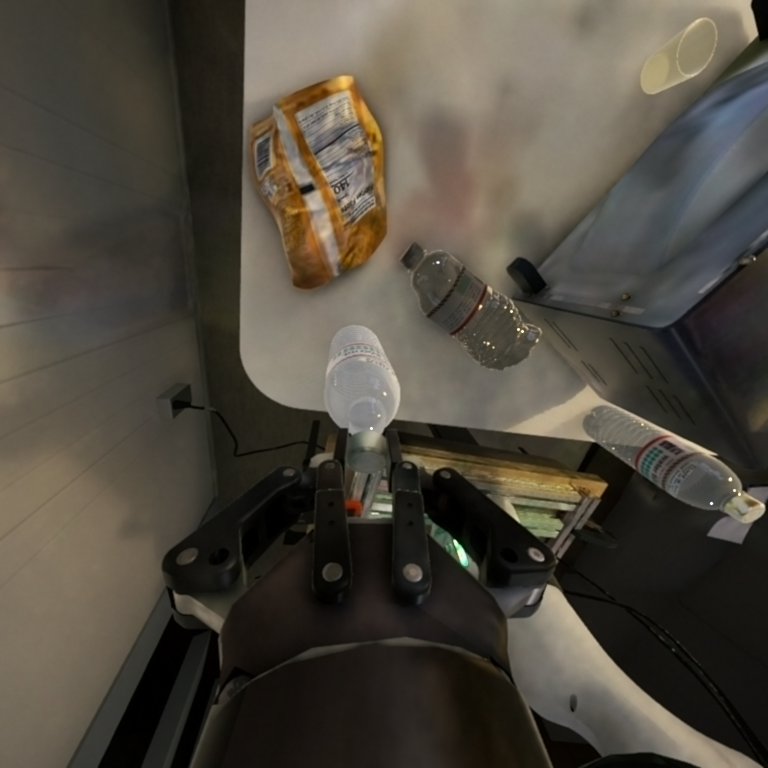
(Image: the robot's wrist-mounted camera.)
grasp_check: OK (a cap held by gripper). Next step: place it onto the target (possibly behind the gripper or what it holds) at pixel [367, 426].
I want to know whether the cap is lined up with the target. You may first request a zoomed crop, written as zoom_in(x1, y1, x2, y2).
zoom_in(320, 380, 420, 480)
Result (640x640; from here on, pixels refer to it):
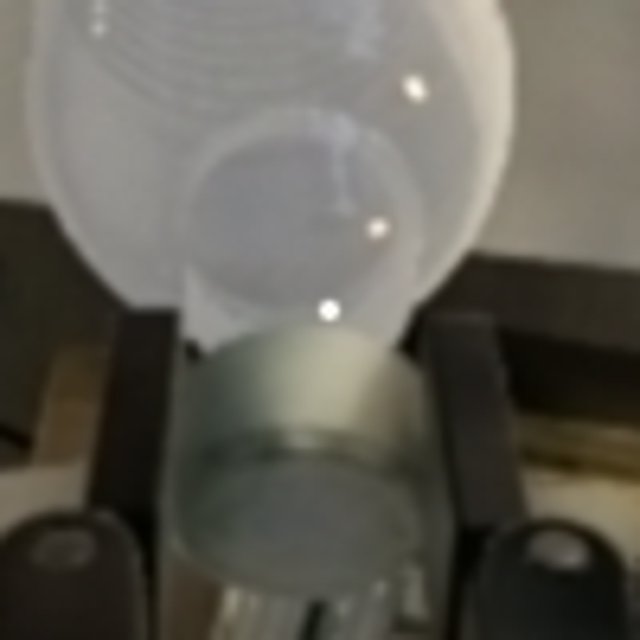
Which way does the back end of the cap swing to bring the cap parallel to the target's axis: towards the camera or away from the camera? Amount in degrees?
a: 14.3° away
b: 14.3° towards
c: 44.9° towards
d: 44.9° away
b
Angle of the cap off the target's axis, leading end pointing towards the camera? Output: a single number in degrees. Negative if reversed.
14.3
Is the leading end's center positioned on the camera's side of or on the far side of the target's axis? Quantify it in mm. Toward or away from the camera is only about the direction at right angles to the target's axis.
far side, 9.9 mm
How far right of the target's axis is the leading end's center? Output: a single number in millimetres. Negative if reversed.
-1.4
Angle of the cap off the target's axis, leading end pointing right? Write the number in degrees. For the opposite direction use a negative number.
8.0
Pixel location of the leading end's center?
(304,414)
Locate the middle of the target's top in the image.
(301,296)
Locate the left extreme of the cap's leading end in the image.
(173,421)
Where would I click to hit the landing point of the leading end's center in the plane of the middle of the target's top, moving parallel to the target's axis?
(299,376)
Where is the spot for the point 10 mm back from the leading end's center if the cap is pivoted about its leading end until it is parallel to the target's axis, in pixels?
(312,474)
